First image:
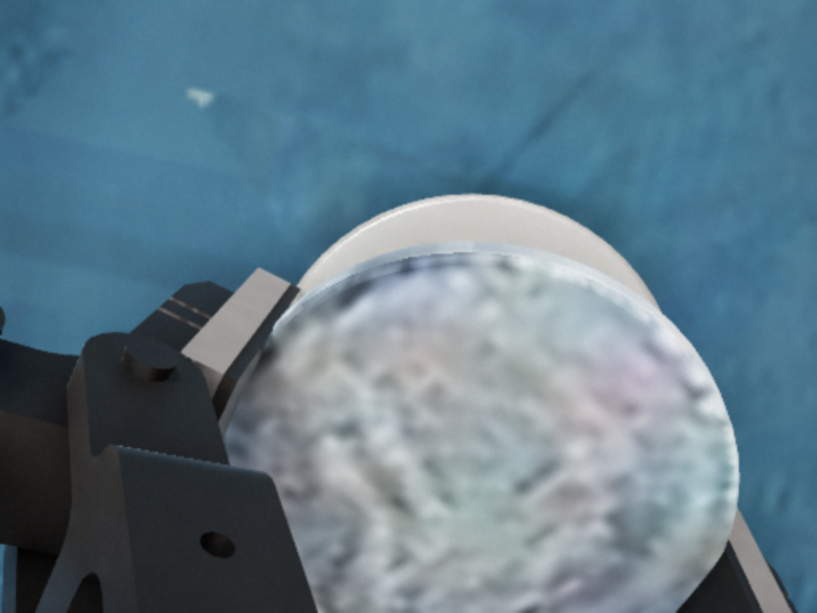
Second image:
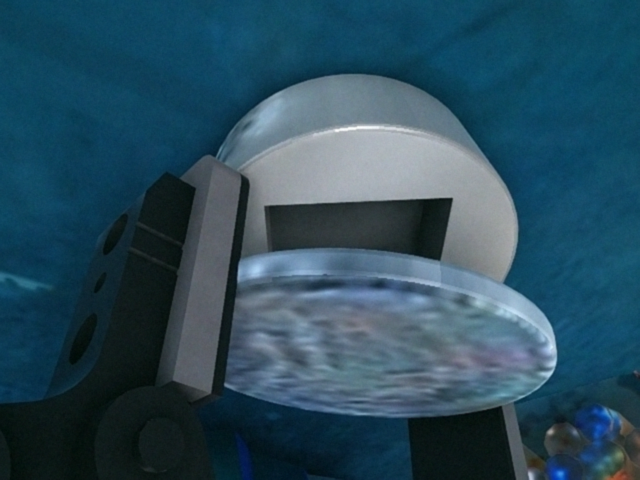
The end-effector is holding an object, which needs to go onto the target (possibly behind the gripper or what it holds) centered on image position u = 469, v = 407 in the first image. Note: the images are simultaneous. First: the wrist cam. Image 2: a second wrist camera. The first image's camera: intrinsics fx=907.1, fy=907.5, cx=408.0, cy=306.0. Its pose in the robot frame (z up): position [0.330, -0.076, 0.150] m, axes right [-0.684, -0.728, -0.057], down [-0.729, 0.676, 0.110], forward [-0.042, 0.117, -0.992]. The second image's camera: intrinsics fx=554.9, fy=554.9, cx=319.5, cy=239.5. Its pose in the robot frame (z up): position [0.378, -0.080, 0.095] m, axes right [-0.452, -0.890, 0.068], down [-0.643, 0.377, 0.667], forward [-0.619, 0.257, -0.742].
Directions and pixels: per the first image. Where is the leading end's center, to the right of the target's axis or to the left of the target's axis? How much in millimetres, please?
Right, 0.6 mm
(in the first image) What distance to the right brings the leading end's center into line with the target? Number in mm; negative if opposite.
-0.6
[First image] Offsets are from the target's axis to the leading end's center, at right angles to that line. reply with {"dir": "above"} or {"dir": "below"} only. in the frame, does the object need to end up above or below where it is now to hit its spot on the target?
{"dir": "above"}
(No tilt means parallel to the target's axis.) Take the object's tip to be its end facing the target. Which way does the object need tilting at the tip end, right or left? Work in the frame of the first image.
Left
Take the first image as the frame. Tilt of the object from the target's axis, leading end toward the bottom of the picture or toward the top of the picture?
Up
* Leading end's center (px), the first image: (474, 471)
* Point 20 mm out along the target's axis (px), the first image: (470, 443)
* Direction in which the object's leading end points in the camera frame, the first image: [0.13, -0.41, 0.90]
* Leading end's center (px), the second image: (356, 341)
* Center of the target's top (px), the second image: (355, 269)
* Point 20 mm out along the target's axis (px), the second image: (370, 357)
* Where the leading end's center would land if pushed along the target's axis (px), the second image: (348, 290)
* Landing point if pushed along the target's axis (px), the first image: (472, 446)
